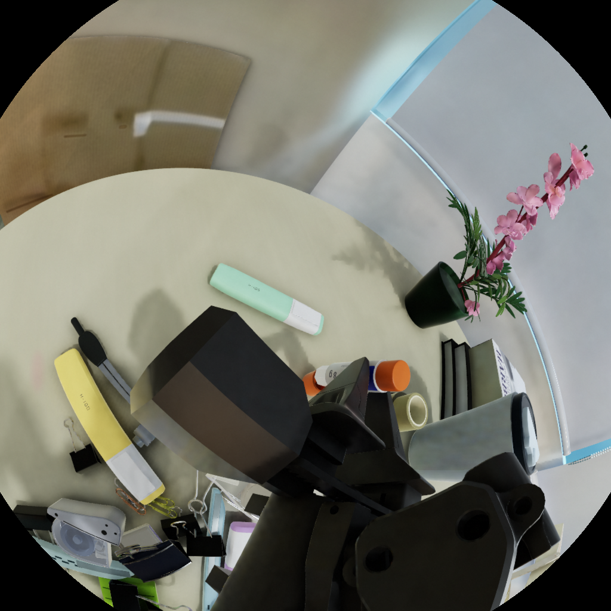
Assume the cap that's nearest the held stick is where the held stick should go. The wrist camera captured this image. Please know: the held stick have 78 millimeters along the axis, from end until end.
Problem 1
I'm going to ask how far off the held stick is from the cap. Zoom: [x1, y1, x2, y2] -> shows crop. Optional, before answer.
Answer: [240, 330, 340, 430]
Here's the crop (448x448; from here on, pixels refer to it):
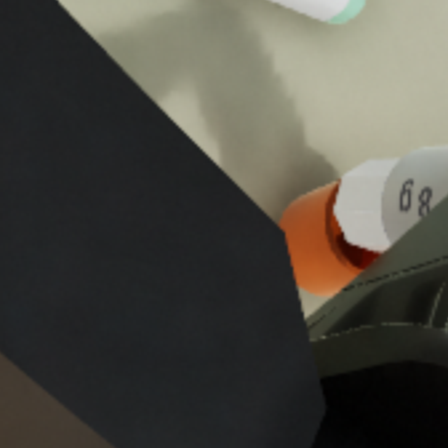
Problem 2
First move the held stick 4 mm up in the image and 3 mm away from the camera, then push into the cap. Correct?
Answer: Not yet. That move goes the wrong way. Swing the held stick's tail end 13 deg up in the image and 4 deg away from the camera, pivoting on its leading end. Shift the held stick 4 mm down in the image and 3 mm away from the camera. Then guide it straight in.
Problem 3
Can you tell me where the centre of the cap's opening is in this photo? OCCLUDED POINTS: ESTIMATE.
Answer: (372, 226)
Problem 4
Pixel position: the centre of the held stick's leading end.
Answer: (372, 205)
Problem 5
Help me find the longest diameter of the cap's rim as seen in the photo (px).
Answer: 96 px
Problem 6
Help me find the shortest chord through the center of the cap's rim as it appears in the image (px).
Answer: 78 px
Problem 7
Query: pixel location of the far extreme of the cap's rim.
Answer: (408, 212)
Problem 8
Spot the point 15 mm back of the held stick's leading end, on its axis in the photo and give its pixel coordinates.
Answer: (423, 206)
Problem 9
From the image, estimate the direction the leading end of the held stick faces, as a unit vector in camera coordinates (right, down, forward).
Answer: [-0.52, 0.22, 0.83]
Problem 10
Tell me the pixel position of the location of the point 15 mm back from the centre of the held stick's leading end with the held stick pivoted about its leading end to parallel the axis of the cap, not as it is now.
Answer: (421, 185)
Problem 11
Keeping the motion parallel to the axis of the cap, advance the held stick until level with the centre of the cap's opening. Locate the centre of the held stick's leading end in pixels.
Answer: (352, 213)
